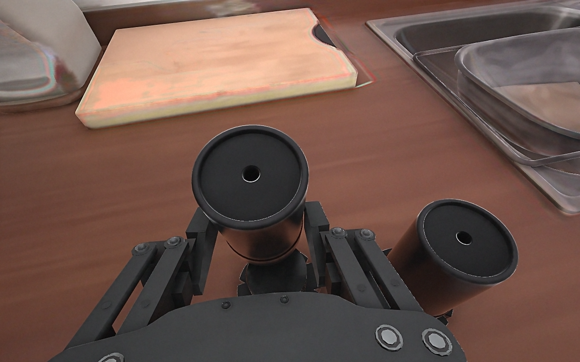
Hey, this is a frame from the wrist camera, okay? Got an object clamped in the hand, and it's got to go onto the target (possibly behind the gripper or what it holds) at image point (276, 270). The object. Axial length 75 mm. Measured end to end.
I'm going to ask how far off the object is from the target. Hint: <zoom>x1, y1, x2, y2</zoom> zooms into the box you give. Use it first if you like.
<zoom>130, 70, 400, 340</zoom>
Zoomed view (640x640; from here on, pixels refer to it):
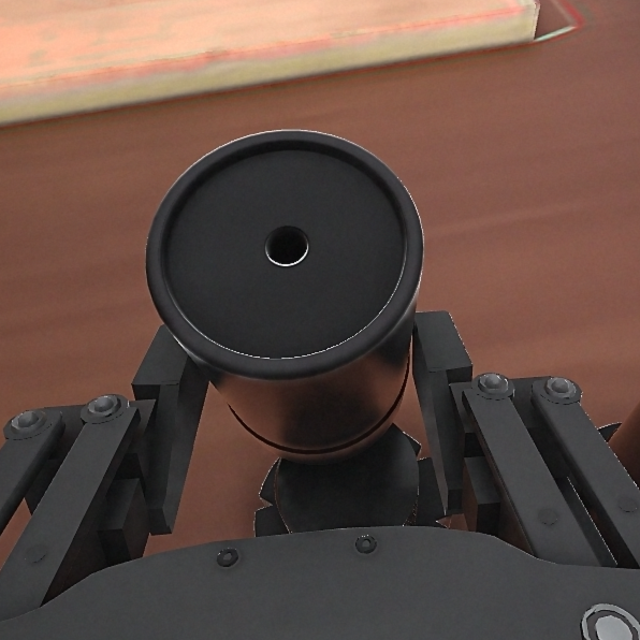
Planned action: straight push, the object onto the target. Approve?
No. Tilt the object's rear end 13 deg further from the camera, pivoting on its lower end. Move the object 1.8 mm to the right and 22.8 mm nearer to the camera. Then slide it straight on.
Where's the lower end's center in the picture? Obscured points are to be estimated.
[320, 376]
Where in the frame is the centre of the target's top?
[347, 475]
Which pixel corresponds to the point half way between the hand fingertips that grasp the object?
[309, 352]
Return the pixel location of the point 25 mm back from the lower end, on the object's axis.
[312, 346]
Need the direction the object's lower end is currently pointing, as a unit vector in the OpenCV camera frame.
[-0.02, 0.43, 0.90]
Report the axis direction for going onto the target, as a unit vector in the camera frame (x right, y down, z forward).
[0.02, 0.62, 0.78]
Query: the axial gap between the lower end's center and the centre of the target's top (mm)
9.7
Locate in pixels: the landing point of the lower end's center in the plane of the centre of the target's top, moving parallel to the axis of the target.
[323, 393]
